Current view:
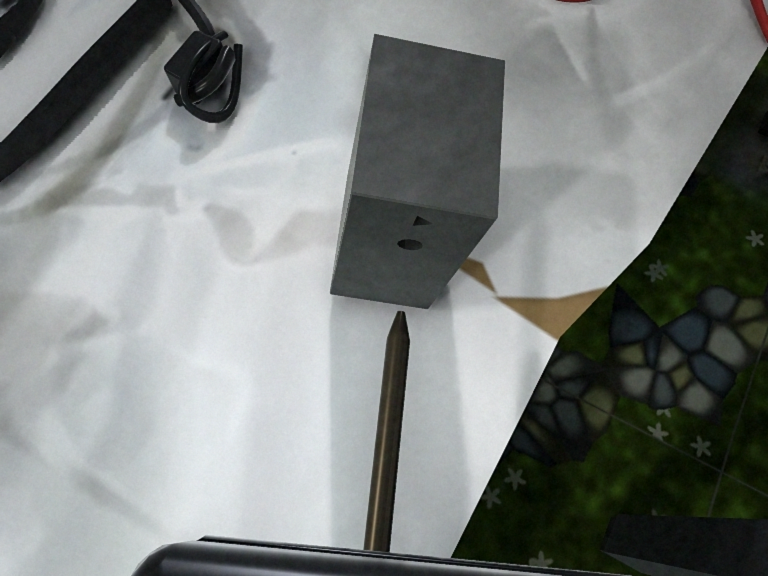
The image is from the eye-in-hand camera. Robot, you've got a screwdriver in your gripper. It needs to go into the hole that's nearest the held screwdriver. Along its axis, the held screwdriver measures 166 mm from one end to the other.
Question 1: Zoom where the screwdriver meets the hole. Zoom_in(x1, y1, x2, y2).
zoom_in(270, 160, 530, 420)
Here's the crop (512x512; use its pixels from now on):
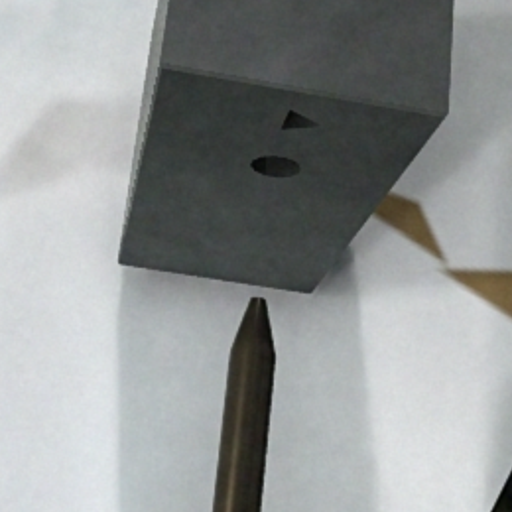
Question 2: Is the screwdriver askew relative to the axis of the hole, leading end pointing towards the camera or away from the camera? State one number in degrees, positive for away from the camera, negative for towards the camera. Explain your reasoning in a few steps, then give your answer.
Leading end at [258, 299]
20 mm back along its center line: [241, 463]
If it were straight, that would be at [241, 461]
The difference has a component of 1.5 px away from the camera
At about 1.52 px/mm, that's 1.5 / 1.52 = 1.0 mm
Its back end leans asin(1.0 / 20) = 3° that way, so its leading end points towards the camera
Answer: -3
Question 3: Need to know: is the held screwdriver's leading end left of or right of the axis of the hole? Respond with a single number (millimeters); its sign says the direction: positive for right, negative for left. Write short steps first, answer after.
Leading end at [258, 299], hole at [275, 167]
Gap along the axis ≈ 18.9 mm
Pushed straight in, it lands at [272, 159]
Its miss has a component of 4.0 px left
Scale that way ≈ 7.77 px/mm
Offset = 4.0 / 7.77 = 0.5 mm
Answer: -0.5
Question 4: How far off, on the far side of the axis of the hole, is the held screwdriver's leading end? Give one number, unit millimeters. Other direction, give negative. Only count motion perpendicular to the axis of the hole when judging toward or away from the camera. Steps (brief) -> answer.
Leading end at [258, 299], hole at [275, 167]
Gap along the axis ≈ 18.9 mm
Pushed straight in, it lands at [272, 159]
Its miss has a component of 7.1 px towards the camera
Scale that way ≈ 3.28 px/mm
Offset = 7.1 / 3.28 = 2.2 mm
Answer: -2.2
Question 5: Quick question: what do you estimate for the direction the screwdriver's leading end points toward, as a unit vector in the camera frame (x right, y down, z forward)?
[0.11, -0.95, 0.30]
